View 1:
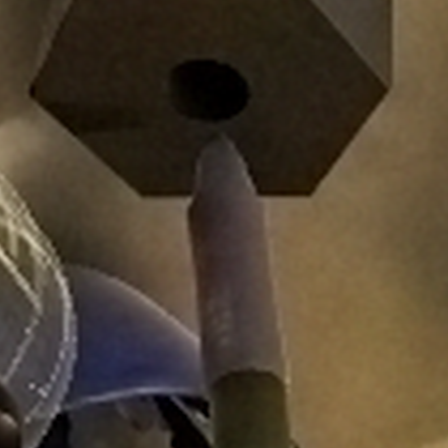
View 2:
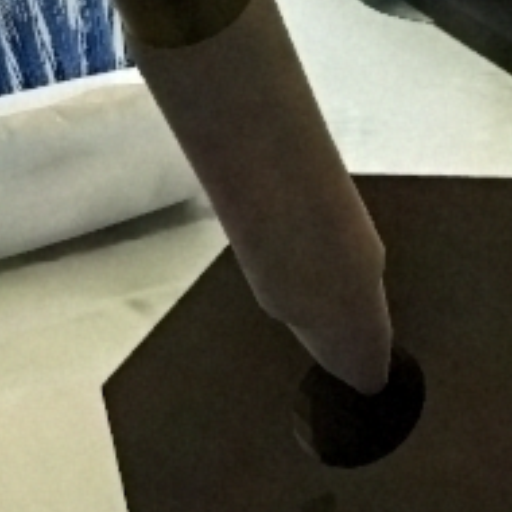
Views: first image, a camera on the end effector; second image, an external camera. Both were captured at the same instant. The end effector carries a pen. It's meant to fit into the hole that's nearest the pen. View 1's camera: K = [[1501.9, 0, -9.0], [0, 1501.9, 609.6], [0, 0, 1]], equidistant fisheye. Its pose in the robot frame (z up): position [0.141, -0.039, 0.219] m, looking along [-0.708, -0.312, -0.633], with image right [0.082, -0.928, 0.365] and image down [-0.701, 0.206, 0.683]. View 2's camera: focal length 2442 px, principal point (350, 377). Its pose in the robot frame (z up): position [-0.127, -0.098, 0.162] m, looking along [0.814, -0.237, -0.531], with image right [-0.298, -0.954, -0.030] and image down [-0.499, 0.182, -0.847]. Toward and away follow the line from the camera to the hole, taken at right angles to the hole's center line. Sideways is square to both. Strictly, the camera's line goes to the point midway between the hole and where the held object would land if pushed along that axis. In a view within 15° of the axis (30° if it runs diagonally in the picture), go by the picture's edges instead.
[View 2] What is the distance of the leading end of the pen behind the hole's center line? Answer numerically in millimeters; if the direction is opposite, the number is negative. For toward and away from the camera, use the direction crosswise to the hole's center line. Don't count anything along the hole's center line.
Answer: -4

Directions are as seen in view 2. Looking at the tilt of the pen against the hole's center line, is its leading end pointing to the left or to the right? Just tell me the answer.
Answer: left

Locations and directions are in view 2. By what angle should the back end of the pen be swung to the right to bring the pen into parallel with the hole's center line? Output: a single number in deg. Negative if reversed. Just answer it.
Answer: -10

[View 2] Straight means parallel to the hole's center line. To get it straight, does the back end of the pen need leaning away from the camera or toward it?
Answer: Toward the camera

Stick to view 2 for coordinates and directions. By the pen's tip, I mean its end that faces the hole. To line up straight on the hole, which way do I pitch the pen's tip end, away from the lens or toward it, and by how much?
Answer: Away from the lens, 3°
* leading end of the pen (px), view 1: (216, 137)
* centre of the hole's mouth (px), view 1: (206, 91)
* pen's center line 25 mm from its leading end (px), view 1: (232, 260)
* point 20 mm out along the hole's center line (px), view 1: (194, 187)
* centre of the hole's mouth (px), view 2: (358, 402)
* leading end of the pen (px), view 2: (372, 382)
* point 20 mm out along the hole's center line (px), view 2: (264, 297)
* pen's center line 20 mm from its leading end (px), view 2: (304, 239)
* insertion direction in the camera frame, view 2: [0.38, 0.44, 0.81]
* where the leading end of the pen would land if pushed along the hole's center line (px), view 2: (398, 412)
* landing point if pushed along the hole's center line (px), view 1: (219, 109)

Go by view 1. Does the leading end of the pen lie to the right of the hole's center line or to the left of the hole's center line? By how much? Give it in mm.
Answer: 2 mm right

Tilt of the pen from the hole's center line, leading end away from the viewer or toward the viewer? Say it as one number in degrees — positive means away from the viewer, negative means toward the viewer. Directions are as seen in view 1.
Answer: 3

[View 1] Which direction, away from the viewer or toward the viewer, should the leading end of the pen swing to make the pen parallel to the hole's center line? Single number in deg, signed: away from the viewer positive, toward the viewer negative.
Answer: -3
